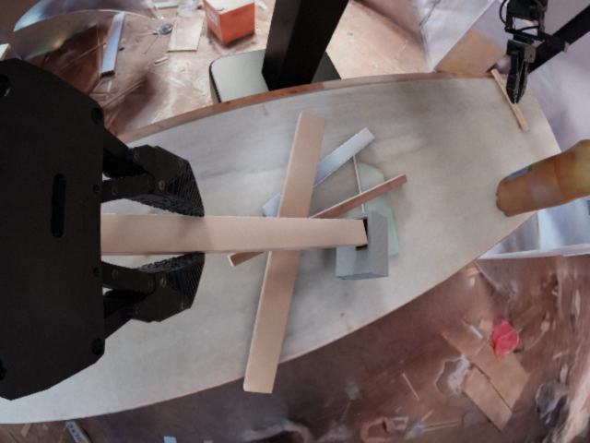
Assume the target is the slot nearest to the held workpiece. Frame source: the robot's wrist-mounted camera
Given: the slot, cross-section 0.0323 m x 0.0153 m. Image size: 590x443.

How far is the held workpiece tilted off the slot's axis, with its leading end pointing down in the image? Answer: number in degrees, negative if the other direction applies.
-14
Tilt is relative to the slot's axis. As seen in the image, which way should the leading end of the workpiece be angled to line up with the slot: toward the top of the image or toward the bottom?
bottom
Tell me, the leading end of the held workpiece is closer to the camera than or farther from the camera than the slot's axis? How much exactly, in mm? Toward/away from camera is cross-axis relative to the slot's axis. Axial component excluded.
3 mm closer
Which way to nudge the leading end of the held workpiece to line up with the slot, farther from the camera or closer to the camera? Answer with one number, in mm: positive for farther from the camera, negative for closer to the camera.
3
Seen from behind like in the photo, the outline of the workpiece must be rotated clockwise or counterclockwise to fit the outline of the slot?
clockwise
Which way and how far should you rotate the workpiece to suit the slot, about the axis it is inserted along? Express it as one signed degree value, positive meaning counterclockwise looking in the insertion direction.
-5°
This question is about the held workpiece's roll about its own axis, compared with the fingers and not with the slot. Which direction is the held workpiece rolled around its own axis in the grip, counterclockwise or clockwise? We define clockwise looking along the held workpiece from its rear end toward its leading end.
counterclockwise
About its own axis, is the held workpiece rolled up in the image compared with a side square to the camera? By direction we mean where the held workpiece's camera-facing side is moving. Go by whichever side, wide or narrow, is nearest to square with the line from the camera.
yes
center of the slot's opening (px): (361, 233)
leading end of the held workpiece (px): (362, 232)
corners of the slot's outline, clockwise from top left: (356, 221), (366, 218), (367, 247), (356, 249)
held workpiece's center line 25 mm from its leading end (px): (346, 233)
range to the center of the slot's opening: 31.1 cm
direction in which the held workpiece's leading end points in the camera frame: [0.82, 0.01, 0.58]
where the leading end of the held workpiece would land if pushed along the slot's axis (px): (363, 233)
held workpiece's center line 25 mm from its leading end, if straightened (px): (346, 227)
